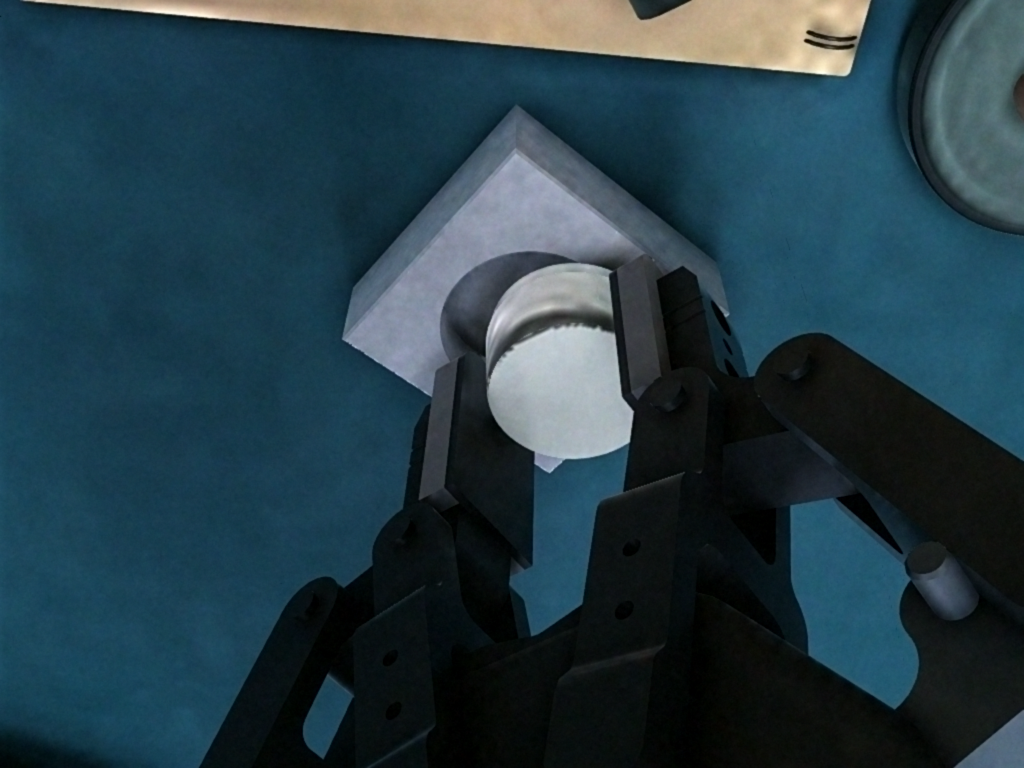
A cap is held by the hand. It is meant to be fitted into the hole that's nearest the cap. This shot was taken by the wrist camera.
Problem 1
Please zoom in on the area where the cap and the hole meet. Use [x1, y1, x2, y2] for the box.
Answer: [190, 70, 720, 600]
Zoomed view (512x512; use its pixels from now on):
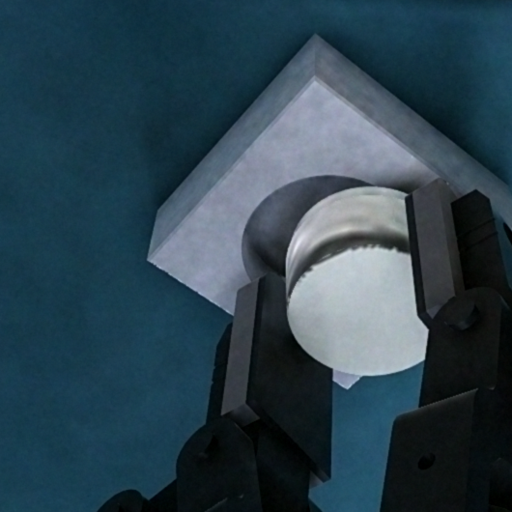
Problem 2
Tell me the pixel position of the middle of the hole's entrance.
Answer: [328, 251]
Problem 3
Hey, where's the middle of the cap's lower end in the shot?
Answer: [368, 253]
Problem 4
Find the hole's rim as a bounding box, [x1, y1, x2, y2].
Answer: [241, 175, 415, 319]
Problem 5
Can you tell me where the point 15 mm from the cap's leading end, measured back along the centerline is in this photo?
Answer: [370, 300]
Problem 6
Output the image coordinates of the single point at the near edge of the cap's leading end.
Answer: [367, 185]
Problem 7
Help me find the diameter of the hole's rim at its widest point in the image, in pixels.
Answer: 174 px
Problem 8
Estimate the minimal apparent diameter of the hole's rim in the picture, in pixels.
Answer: 144 px
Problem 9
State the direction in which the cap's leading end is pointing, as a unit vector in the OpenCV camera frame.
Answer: [0.02, -0.60, 0.80]
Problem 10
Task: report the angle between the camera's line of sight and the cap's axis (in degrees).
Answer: 35°
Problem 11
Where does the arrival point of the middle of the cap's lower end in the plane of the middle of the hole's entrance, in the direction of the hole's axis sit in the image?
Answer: [368, 249]
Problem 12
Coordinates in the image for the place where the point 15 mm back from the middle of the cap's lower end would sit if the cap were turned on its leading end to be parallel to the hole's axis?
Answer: [371, 300]
